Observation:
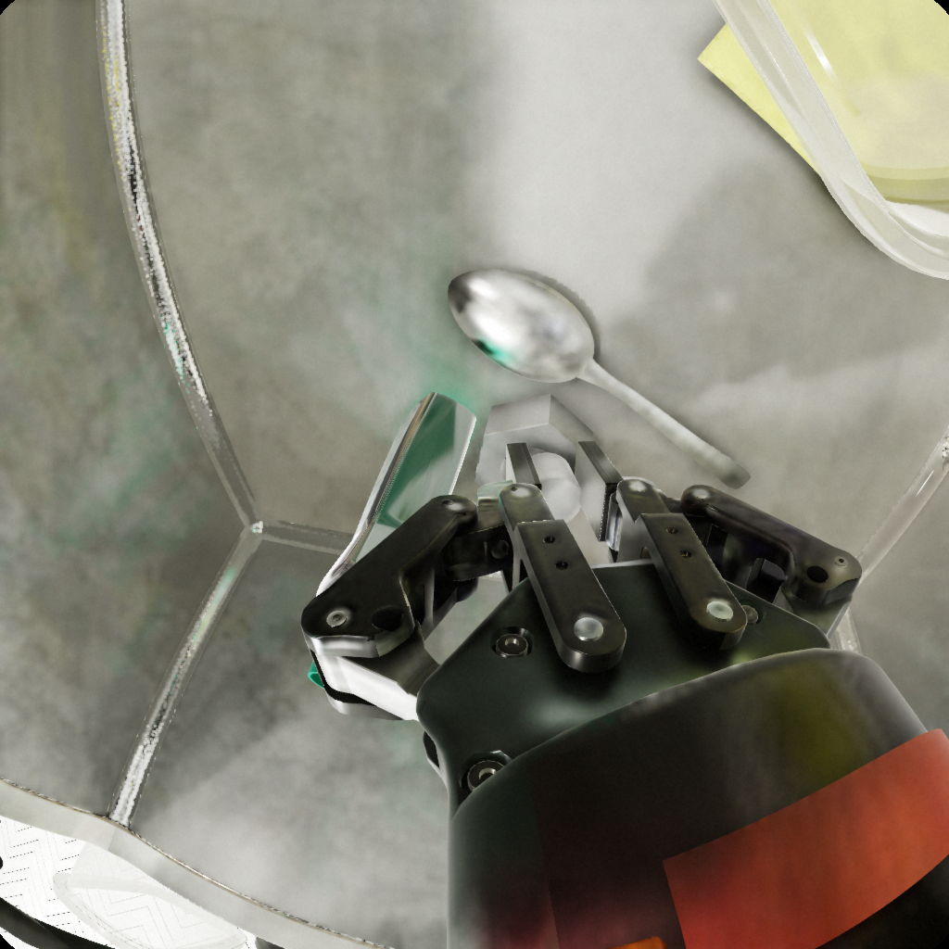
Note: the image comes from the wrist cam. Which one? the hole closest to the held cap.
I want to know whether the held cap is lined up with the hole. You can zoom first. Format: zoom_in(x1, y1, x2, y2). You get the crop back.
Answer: zoom_in(450, 410, 590, 550)
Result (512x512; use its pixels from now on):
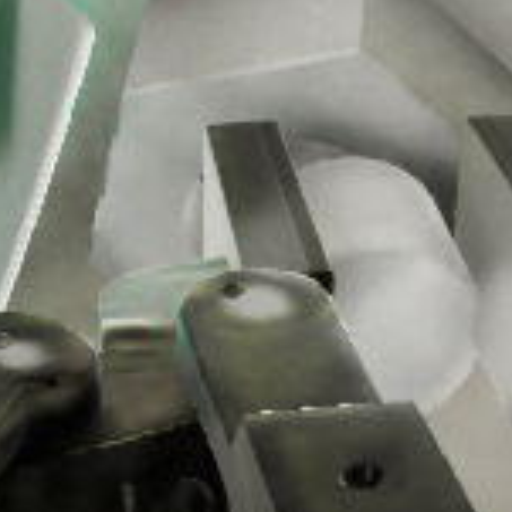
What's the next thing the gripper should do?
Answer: Tilt the held cap's tail end 15° left and 12° farther from the camera, pivoting on its leading end. Move the held cap 4.7 mm left and 1.6 mm farther from the camera. Then guide it straight in.
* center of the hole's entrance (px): (298, 229)
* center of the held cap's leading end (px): (338, 249)
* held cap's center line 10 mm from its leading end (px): (359, 300)
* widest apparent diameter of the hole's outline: 229 px
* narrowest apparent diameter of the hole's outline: 169 px
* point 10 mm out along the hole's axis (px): (290, 291)
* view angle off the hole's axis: 43°
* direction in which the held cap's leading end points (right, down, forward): [-0.09, -0.53, 0.85]
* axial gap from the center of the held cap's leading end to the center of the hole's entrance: 4.4 mm
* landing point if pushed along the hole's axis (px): (341, 223)
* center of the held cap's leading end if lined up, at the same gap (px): (294, 255)
